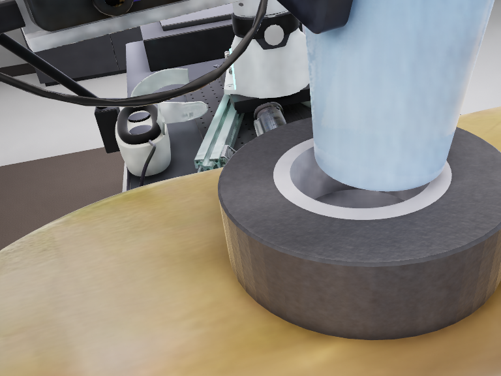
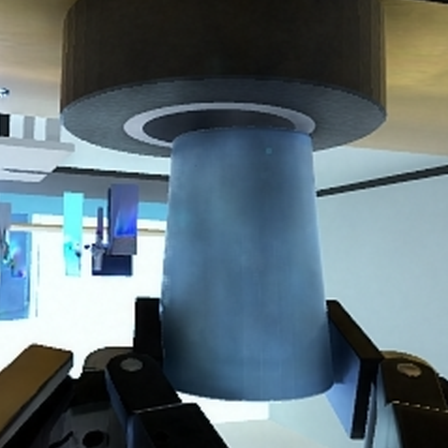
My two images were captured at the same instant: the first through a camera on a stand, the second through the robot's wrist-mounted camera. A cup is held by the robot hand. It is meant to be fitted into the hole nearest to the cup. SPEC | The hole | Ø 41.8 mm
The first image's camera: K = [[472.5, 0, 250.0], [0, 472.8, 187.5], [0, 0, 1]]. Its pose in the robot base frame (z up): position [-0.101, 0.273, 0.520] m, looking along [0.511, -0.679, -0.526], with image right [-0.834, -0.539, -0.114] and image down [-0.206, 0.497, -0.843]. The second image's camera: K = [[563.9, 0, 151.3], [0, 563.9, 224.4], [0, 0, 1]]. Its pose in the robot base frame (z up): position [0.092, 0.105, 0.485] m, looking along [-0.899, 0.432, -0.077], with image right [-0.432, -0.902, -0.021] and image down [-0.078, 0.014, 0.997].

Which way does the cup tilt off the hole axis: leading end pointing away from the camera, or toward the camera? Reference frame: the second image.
Toward
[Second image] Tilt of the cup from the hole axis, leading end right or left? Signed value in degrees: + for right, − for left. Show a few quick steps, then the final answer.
Leading end at (240, 138)
50 mm back along its center line: (241, 319)
If it were straight, that would be at (238, 320)
The difference has a component of 2.5 px right
At about 3.7 px/mm, that's 2.5 / 3.7 = 0.7 mm
Its rear end leans asin(0.7 / 50) = 1° that way, so its leading end points left
Answer: -1
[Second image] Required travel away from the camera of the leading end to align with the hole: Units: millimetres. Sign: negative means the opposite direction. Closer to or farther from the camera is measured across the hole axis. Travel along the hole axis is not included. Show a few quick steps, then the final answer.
The second image: leading end at (240, 138), hole at (217, 130)
The first image: leading end at (377, 157), hole at (358, 168)
Let g be the gap along the axis, d the offset away from the second image's camera, and s the offset to the right in the second image
s ≈ 6.3 mm
In the second image it looks 2.3 mm out along the axis: 0.97 g + 0.24 d = 2.3
In the first image it looks 5.5 mm across the axis (right is positive): 0.77 d + 0.64 s = 5.5
Solving: g = 1.9 mm, d = 1.9 mm
Answer: -1.9
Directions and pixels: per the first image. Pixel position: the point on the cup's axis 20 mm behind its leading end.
(384, 95)
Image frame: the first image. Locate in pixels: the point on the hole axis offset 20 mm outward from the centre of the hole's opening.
(359, 106)
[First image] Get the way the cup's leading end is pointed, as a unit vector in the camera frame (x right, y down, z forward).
[0.06, 0.82, 0.56]
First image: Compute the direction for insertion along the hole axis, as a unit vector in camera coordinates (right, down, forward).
[0.11, 0.84, 0.53]
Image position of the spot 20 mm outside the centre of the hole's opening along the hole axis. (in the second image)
(216, 202)
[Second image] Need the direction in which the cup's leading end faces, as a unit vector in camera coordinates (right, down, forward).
[0.00, -1.00, 0.01]
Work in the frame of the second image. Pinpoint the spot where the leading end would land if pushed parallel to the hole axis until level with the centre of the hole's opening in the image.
(240, 131)
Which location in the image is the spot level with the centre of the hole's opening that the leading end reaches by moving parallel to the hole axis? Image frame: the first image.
(377, 162)
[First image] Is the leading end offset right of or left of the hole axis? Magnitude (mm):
Right, 5.5 mm
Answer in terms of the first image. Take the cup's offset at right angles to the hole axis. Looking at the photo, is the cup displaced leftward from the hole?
No
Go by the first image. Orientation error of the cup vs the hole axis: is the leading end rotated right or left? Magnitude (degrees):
Left, 3°
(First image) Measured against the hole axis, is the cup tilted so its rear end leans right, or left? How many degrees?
Right, 3°
